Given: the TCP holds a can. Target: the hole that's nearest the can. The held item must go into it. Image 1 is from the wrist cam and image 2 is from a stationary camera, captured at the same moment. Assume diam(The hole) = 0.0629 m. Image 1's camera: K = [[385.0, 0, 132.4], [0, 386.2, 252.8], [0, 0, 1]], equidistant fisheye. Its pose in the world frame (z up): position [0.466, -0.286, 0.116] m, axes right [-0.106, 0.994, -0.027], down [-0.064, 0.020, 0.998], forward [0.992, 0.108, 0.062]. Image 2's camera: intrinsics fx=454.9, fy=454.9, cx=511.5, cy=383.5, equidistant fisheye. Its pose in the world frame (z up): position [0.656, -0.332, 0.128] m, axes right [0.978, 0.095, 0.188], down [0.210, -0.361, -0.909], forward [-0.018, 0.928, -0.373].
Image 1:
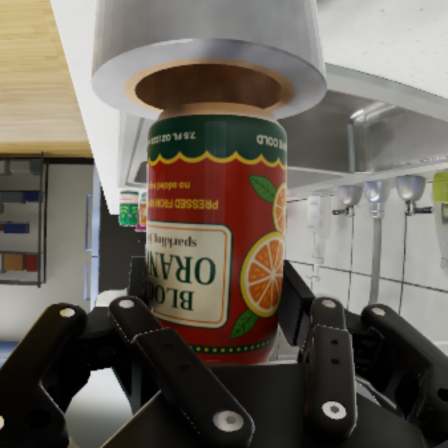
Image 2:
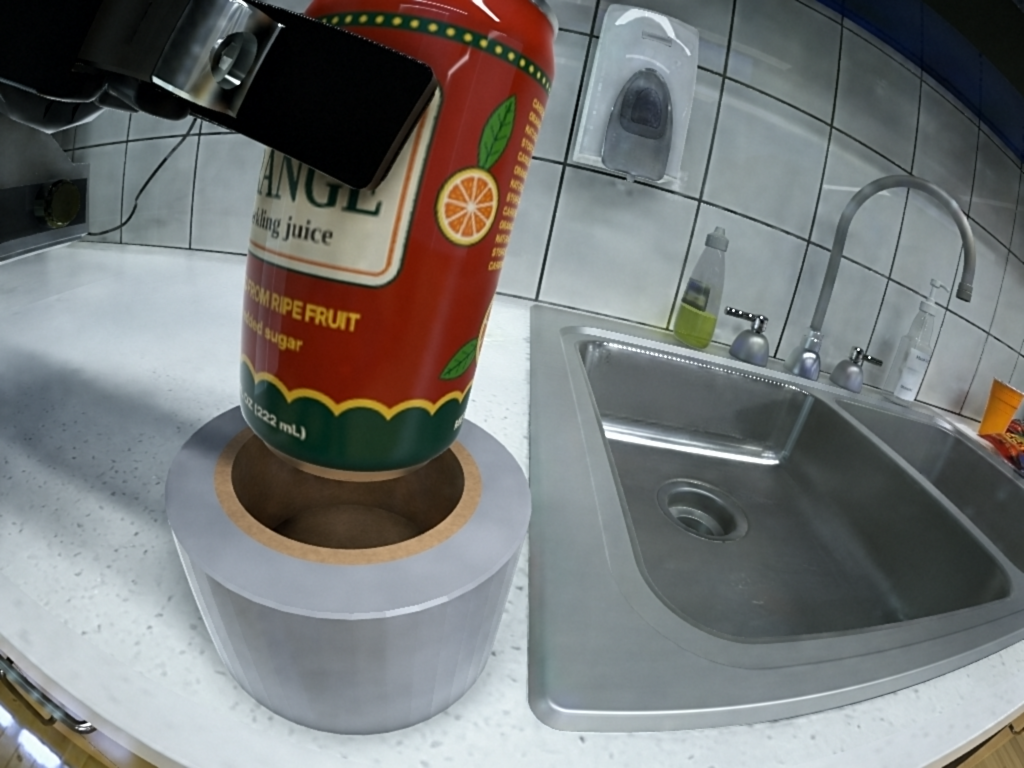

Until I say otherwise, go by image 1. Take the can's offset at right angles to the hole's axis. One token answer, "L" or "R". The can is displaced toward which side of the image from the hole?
R
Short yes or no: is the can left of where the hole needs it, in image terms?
No
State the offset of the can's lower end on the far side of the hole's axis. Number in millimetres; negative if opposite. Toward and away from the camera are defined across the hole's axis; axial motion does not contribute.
0
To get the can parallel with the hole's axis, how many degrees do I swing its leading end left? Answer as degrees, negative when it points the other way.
0.1
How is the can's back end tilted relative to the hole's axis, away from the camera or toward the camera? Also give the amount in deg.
away, 3.7 deg
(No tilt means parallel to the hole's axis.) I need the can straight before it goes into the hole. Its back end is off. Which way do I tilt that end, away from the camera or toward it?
Toward the camera.
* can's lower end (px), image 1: [217, 116]
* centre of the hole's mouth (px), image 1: [209, 94]
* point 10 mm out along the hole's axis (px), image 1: [209, 116]
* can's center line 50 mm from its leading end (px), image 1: [215, 235]
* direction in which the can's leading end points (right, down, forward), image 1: [0.02, -0.99, -0.12]
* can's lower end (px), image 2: [349, 427]
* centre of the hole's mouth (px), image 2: [348, 465]
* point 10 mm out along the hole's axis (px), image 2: [348, 433]
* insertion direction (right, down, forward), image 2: [-0.19, 0.91, 0.37]
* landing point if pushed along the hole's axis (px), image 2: [348, 458]
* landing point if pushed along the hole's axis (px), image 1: [216, 94]
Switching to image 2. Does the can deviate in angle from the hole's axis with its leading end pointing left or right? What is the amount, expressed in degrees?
left, 3.6 deg
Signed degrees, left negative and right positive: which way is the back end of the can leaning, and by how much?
+3.6°
